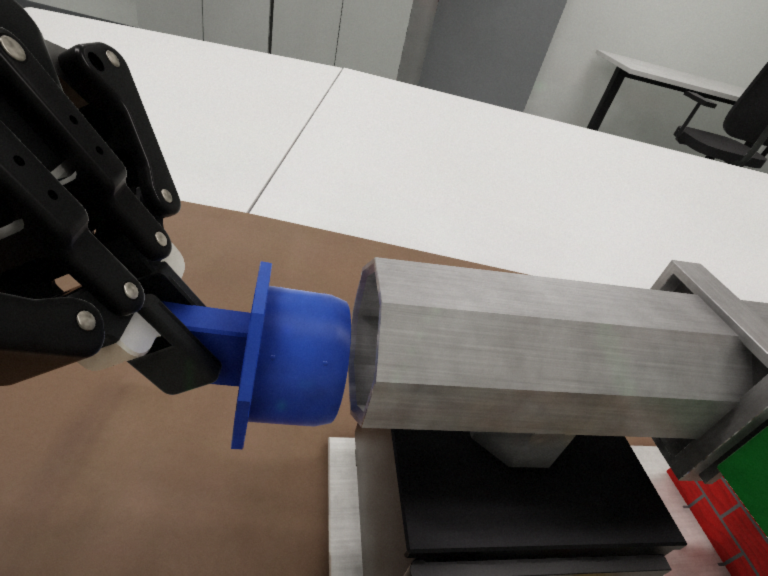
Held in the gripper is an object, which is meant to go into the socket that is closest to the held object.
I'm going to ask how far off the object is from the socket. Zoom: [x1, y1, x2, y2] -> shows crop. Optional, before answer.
[110, 210, 430, 530]
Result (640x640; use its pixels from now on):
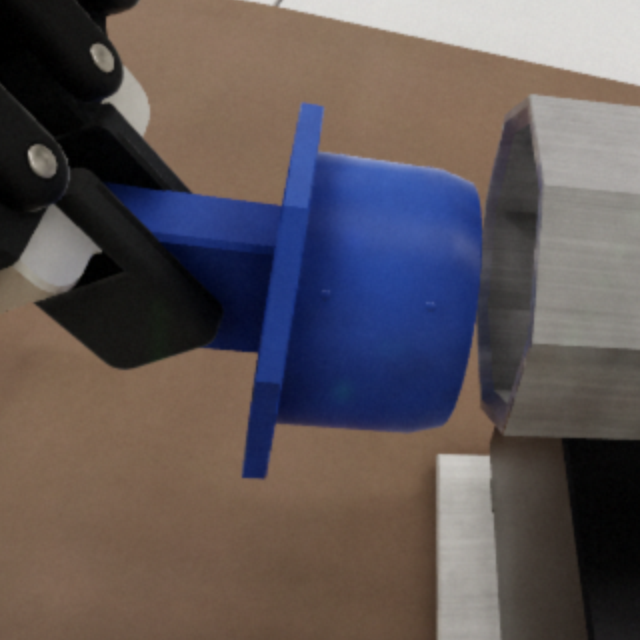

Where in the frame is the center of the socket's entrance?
[503, 259]

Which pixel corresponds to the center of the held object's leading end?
[454, 301]

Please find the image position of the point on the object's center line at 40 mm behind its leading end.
[232, 276]

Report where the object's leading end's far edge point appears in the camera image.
[435, 297]

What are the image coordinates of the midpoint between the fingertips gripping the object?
[180, 308]

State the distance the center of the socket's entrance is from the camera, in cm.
16.5 cm

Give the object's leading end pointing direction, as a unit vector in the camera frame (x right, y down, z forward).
[0.96, 0.15, 0.25]

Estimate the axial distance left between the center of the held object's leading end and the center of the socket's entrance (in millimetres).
7.5 mm

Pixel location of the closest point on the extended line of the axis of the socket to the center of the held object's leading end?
[463, 256]

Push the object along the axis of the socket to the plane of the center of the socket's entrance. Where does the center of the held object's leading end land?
[493, 303]

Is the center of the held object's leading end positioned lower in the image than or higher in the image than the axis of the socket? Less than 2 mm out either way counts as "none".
lower

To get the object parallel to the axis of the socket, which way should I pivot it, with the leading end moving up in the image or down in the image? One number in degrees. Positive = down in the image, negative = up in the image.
-2.6

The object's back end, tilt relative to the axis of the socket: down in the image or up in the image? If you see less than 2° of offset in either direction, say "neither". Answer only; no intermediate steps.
up

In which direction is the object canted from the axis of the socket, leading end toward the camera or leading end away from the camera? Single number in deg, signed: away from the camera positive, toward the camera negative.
2.9

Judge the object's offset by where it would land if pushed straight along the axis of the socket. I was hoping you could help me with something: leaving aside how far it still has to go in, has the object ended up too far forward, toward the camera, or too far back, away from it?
back
